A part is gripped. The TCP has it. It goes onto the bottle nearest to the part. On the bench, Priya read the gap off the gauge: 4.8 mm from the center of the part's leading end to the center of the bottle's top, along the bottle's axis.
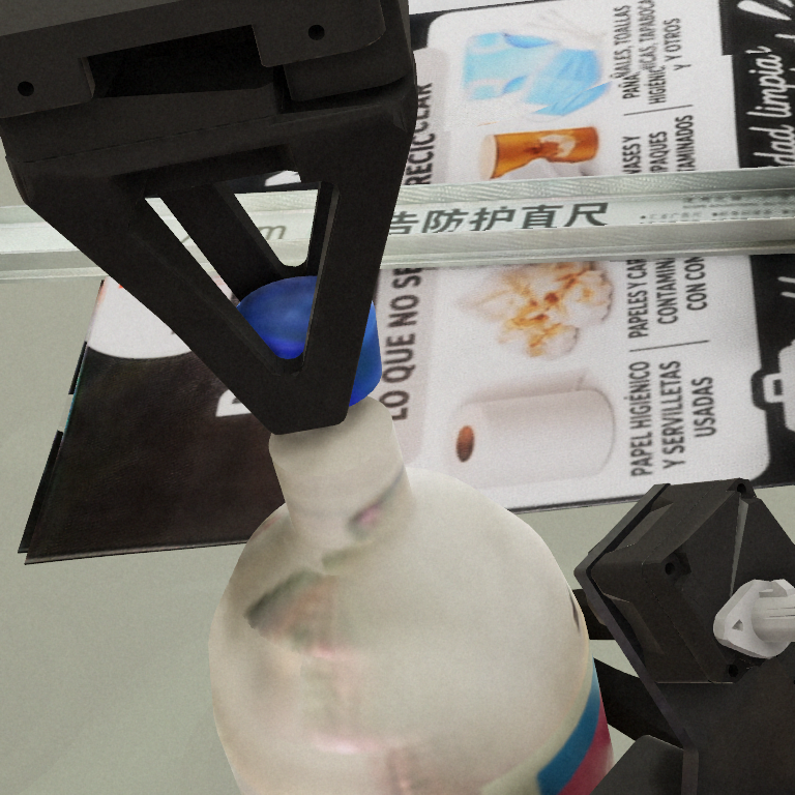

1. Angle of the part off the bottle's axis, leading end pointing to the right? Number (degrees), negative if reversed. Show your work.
Leading end at (309, 376)
10 mm back along its center line: (303, 332)
If it were straight, that would be at (297, 336)
The difference has a component of 6.6 px to the right
At about 5.25 px/mm, that's 6.6 / 5.25 = 1.3 mm
Its back end leans asin(1.3 / 10) = 7° that way, so its leading end points to the left
Final answer: -7
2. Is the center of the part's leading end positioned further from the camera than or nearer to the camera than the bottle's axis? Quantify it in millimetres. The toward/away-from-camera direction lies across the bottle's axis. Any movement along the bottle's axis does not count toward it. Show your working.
Leading end at (309, 376), bottle at (330, 433)
Gap along the axis ≈ 4.8 mm
Pushed straight on, it lands at (315, 395)
Its miss has a component of 41.0 px further from the camera
Scale that way ≈ 3.17 px/mm
Offset = 41.0 / 3.17 = 12.9 mm
Final answer: 12.9 mm further
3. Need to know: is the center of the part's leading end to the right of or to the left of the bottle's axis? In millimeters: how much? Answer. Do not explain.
0.7 mm left
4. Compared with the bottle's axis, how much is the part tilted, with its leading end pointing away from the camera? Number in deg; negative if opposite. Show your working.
If it were straight, the part would be seen about 54° from end-on
It's seen about 58° from end-on
Its back end leans 58 - 54 = 4° further from the camera, so its leading end points nearer to the camera
Final answer: -4
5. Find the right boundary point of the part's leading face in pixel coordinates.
(381, 363)
